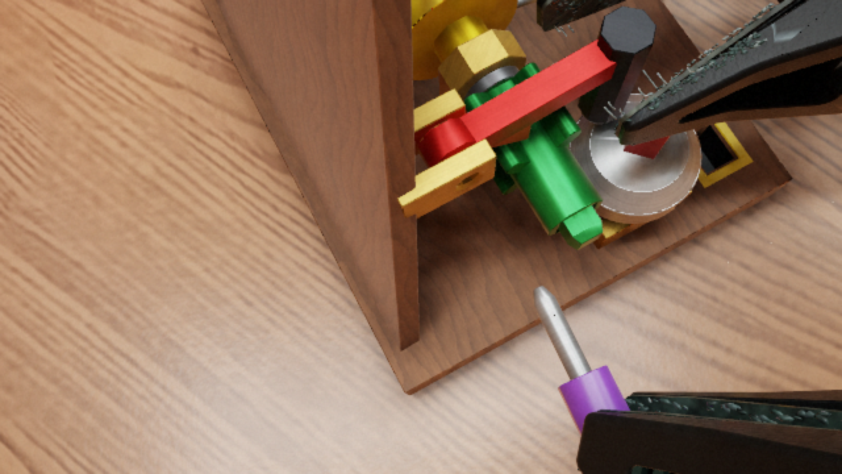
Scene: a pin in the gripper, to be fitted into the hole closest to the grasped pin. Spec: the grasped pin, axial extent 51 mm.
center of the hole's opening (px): [470, 181]
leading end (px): [537, 287]
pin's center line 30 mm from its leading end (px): [590, 394]
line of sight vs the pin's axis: 80°
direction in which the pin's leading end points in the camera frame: [-0.39, -0.87, 0.30]
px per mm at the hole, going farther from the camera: 1.1
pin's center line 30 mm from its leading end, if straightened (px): [599, 390]
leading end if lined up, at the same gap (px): [534, 287]
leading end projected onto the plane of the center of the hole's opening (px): [474, 183]
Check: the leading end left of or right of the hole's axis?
right
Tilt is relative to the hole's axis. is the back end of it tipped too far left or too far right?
left
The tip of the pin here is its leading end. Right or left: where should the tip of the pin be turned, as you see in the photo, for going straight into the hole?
left
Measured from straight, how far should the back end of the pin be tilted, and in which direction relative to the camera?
3°, away from the camera
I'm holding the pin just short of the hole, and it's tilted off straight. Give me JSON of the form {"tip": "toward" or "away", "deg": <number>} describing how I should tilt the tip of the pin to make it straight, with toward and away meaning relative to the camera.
{"tip": "toward", "deg": 3}
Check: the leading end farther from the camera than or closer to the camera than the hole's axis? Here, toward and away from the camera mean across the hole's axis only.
farther
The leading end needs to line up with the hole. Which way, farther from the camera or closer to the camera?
closer
